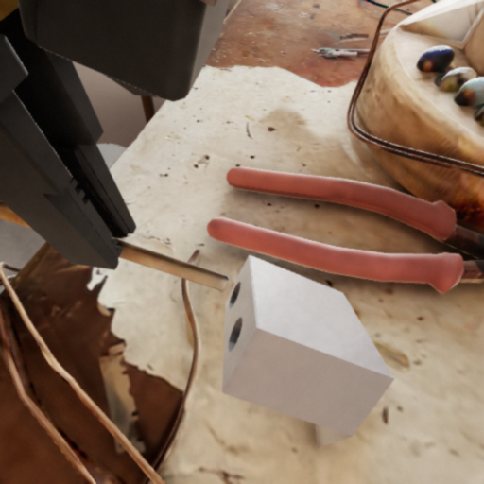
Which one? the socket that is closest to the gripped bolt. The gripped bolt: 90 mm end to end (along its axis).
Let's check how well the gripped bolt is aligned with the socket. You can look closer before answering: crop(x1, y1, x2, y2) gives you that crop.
crop(140, 230, 280, 370)
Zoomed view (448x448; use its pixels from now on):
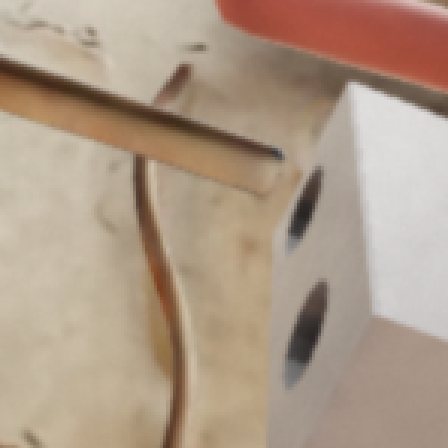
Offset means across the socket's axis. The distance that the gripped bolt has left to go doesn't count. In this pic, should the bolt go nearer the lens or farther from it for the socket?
Farther
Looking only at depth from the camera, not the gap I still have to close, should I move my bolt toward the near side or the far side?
Toward the far side.
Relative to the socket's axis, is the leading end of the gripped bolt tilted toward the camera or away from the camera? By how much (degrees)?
Toward, 5 degrees
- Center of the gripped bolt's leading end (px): [278, 174]
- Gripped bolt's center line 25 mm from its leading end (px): [54, 99]
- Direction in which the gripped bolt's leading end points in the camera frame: [0.94, 0.33, 0.09]
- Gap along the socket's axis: 5.4 mm
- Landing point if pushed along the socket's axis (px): [324, 191]
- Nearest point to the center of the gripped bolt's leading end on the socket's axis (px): [259, 193]
